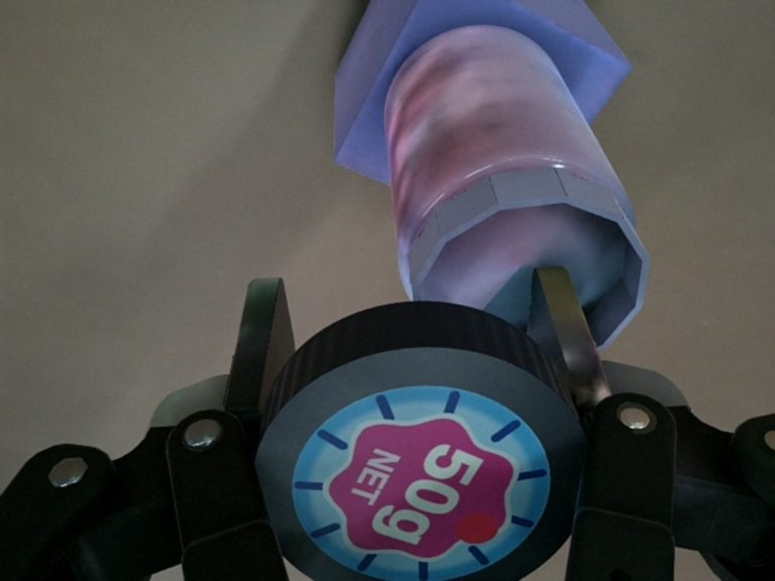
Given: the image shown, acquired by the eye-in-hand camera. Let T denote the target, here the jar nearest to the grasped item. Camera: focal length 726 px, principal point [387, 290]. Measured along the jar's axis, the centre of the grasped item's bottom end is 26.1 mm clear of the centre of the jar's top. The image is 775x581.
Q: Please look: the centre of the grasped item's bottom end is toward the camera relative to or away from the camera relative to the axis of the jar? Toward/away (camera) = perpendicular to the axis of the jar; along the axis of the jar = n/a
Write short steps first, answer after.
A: Leading end at [417, 434], jar at [529, 297]
Gap along the axis ≈ 26.1 mm
Pushed straight on, it lands at [406, 329]
Its miss has a component of 7.4 px away from the camera
Scale that way ≈ 3.8 px/mm
Offset = 7.4 / 3.8 = 1.9 mm
Answer: away

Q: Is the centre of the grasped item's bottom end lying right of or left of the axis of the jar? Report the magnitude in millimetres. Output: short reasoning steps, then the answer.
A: Leading end at [417, 434], jar at [529, 297]
Gap along the axis ≈ 26.1 mm
Pushed straight on, it lands at [406, 329]
Its miss has a component of 126.5 px left
Scale that way ≈ 5.19 px/mm
Offset = 126.5 / 5.19 = 24.4 mm
Answer: 24.4 mm left

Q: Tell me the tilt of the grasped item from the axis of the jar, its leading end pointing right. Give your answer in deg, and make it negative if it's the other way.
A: -1

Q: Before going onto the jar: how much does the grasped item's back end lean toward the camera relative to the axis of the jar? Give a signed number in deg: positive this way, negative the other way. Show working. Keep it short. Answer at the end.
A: If it were straight, the grasped item would be seen about 52° from end-on
It's seen about 39° from end-on
Its back end leans 52 - 39 = 13° toward the camera, so its leading end points away from the camera
Answer: +13

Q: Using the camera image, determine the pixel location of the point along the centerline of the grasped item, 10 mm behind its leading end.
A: [421, 475]

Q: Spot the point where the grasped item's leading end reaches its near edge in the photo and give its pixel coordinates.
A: [382, 303]

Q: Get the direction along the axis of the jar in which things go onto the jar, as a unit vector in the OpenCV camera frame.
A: [-0.05, -0.64, 0.76]

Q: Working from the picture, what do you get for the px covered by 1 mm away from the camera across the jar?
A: 3.9

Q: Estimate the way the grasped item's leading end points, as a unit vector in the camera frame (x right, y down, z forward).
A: [-0.02, -0.46, 0.89]

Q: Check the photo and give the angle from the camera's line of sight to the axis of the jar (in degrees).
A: 43

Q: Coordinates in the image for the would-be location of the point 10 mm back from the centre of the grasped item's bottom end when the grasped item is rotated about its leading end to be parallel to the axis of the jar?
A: [422, 484]

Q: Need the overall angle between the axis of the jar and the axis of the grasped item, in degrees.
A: 13
